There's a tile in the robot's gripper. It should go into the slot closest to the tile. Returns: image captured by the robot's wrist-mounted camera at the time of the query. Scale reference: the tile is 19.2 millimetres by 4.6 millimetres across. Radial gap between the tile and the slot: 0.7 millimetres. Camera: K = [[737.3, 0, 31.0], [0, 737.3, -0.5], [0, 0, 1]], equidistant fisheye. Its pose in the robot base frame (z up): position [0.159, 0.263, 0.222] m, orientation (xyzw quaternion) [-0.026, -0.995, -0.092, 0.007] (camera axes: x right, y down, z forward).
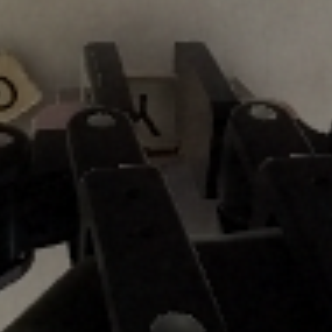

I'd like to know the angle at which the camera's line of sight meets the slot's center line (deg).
67°
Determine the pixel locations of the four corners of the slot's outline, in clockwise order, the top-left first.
(98, 150), (179, 145), (184, 154), (100, 160)
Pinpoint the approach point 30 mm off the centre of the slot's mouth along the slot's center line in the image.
(140, 34)
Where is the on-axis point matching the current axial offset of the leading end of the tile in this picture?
(140, 146)
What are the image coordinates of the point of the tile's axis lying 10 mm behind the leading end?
(140, 108)
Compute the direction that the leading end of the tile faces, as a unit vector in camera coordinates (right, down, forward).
[0.00, 0.95, 0.30]
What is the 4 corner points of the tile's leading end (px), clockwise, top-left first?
(99, 140), (175, 140), (177, 149), (99, 149)
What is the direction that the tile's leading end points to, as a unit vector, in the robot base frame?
[0.04, 0.99, -0.13]
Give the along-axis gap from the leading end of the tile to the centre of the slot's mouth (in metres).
0.0016 m
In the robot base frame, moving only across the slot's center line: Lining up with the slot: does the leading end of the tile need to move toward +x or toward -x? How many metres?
-x, 0.0005 m
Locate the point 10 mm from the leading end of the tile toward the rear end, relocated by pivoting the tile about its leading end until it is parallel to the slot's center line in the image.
(138, 106)
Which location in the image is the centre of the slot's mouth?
(140, 152)
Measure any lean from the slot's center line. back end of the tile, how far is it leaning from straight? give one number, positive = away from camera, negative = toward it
-7°
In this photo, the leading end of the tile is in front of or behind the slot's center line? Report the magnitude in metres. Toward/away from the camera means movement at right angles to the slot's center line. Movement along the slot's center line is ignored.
Unclear from this view: somewhere between 0.0060 m in front and 0.0040 m behind. A closer look or another angle would help.
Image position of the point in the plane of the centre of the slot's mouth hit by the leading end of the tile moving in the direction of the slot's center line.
(138, 150)
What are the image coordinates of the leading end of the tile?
(138, 145)
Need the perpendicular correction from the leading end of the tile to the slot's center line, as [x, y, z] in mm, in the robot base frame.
[-0.5, 0.0, 1.3]
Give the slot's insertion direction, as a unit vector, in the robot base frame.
[0.01, 1.00, 0.00]
